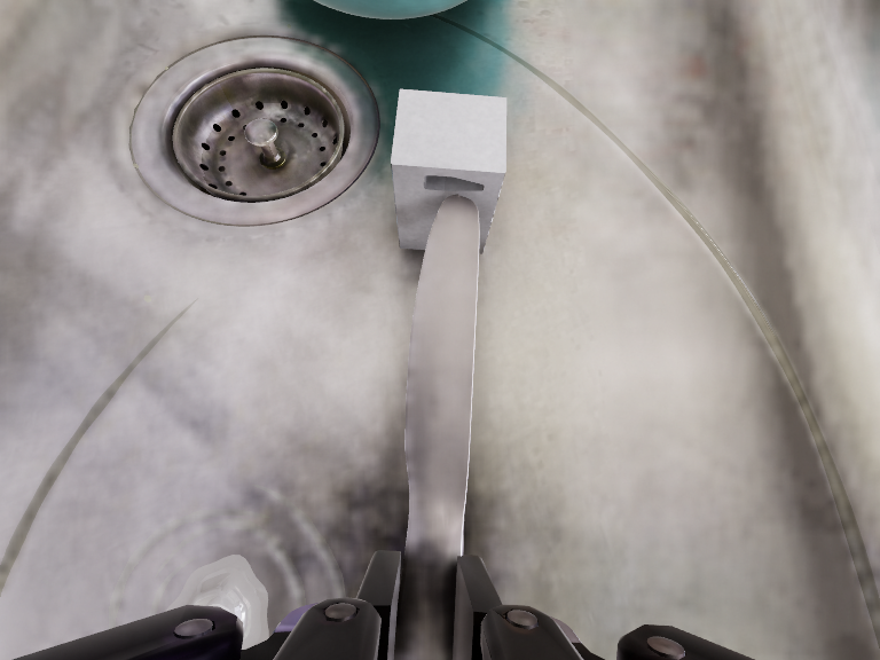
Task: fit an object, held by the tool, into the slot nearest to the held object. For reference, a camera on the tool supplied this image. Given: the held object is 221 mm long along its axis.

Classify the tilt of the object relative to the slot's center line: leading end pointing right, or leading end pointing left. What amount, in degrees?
right, 1 degree

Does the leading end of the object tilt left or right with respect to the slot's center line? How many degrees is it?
right, 1 degree

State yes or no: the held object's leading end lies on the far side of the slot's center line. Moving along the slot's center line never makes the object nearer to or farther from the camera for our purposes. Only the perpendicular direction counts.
yes

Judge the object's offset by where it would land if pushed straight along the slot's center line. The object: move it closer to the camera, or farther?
Closer
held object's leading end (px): (459,194)
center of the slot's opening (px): (453,184)
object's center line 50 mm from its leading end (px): (449,337)
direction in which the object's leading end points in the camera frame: [0.07, -0.94, 0.32]
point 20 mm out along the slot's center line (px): (450,238)
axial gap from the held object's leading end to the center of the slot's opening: 0.5 mm
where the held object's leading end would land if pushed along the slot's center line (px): (459,193)
